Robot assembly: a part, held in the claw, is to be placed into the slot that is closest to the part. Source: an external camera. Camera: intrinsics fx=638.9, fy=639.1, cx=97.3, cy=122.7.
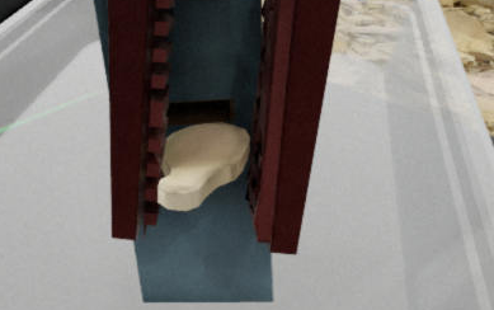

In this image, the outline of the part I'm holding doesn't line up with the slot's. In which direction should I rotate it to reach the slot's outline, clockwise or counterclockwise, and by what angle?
Clockwise, 2°.

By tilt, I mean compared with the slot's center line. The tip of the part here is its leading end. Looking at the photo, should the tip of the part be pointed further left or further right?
It should be pointed further left.

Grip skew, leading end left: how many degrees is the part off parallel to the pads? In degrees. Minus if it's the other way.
-7

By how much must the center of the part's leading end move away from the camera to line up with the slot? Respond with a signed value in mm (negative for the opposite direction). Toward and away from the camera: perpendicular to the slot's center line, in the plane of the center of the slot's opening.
-2

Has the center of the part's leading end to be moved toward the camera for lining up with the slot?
Yes

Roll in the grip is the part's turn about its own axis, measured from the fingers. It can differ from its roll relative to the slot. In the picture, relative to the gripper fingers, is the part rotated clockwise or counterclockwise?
It's rotated counterclockwise.

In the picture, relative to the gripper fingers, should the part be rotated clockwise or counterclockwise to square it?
It should be rotated clockwise.

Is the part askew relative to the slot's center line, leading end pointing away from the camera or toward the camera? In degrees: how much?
Away, 10 deg

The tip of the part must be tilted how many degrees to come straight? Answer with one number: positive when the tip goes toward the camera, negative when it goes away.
+10°

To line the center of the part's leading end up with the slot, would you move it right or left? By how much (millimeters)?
Left, 5 mm
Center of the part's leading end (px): [210, 129]
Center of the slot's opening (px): [184, 113]
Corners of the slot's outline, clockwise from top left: [138, 105], [230, 99], [231, 121], [141, 126]
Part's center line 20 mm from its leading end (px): [196, 166]
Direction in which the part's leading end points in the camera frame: [0.28, -0.30, 0.91]
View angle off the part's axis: 19 deg
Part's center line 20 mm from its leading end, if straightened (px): [210, 186]
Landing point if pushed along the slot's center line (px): [211, 123]
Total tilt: 13 deg
